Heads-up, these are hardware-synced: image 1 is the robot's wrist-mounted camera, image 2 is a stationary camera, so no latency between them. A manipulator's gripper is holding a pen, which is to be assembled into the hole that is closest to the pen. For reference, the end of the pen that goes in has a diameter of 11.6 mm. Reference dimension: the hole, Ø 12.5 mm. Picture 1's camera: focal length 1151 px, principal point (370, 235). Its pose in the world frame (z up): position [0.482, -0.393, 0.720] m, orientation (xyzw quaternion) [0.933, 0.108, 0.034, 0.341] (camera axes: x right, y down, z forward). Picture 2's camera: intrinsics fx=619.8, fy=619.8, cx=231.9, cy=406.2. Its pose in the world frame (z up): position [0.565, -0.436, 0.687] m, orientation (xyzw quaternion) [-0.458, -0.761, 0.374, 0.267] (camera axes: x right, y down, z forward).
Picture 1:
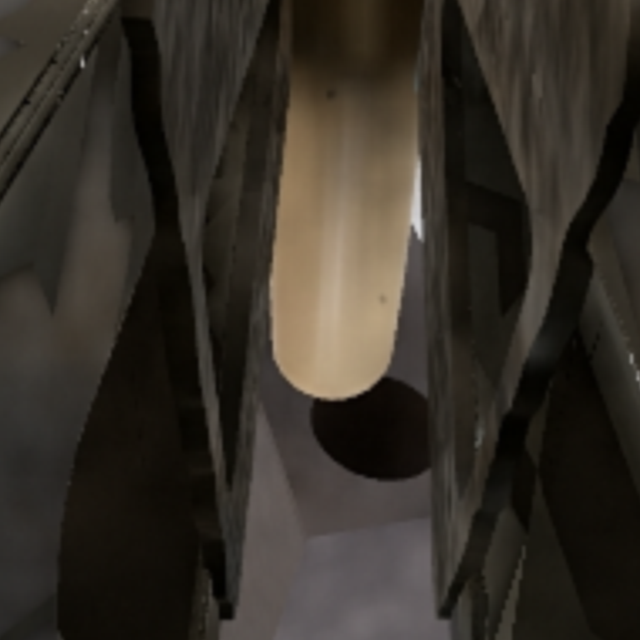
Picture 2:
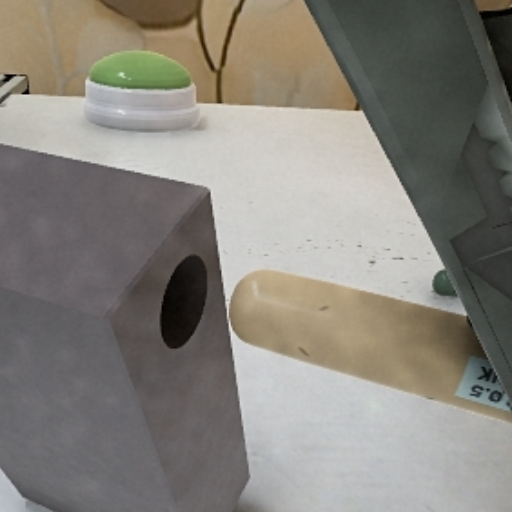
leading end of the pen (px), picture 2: (232, 300)
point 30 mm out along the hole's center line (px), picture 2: (413, 367)
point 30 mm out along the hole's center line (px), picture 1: (470, 165)

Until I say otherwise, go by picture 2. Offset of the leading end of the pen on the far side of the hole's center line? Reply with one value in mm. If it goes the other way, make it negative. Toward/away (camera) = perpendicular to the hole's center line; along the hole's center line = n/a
5
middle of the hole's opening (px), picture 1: (378, 424)
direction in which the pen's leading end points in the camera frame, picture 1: [-0.07, 0.81, 0.58]
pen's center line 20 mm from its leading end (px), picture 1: (342, 188)

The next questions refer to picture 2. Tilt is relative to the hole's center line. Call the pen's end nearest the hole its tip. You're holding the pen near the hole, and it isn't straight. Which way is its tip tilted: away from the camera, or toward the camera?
toward

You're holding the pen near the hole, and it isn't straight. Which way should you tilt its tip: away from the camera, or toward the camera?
away
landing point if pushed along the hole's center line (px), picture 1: (321, 410)
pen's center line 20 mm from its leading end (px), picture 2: (378, 339)
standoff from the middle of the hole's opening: 4 mm
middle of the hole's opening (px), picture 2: (185, 302)
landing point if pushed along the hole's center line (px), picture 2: (204, 292)
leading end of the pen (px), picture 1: (330, 378)

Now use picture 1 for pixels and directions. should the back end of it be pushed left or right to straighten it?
right

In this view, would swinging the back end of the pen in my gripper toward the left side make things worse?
Yes
